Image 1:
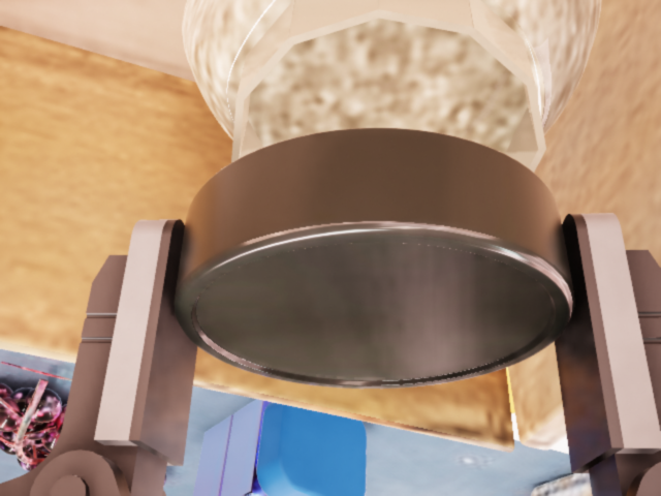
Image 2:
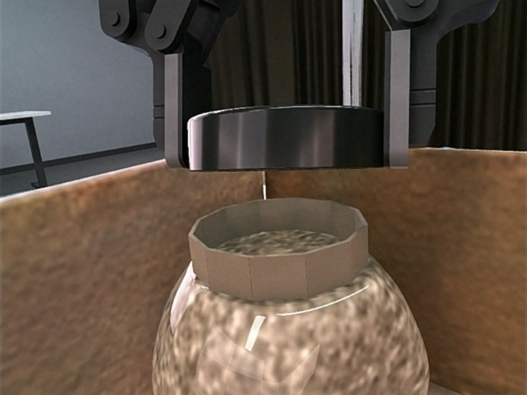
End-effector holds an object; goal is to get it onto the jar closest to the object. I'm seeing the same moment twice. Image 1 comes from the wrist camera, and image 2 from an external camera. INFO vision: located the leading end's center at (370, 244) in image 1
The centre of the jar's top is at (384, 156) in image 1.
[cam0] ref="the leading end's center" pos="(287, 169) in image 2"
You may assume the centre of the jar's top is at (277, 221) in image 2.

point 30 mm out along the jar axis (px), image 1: (385, 279)
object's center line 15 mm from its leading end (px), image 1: (371, 321)
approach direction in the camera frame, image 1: [0.05, -0.74, 0.67]
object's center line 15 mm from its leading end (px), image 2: (286, 125)
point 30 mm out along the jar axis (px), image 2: (270, 131)
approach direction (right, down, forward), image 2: [0.08, 0.96, 0.27]
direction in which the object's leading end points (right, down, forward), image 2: [0.02, 1.00, 0.06]
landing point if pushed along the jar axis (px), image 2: (290, 214)
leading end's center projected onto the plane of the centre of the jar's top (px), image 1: (370, 184)

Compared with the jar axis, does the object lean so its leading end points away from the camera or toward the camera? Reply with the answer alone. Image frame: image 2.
toward

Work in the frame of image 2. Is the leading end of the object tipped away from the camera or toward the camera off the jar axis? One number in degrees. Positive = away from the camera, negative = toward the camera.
-13

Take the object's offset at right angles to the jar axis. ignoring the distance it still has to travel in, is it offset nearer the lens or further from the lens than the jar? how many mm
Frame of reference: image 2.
further from the lens, 5.9 mm

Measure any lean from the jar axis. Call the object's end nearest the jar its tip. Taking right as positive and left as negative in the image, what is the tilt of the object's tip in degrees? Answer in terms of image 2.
-3°

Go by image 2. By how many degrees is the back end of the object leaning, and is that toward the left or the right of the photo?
3°, toward the right.

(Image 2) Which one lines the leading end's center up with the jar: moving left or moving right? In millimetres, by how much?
left, 4.7 mm

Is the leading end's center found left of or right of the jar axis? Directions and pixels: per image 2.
right

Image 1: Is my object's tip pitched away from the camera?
No.

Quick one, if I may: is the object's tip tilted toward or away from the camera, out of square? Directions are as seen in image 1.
Toward
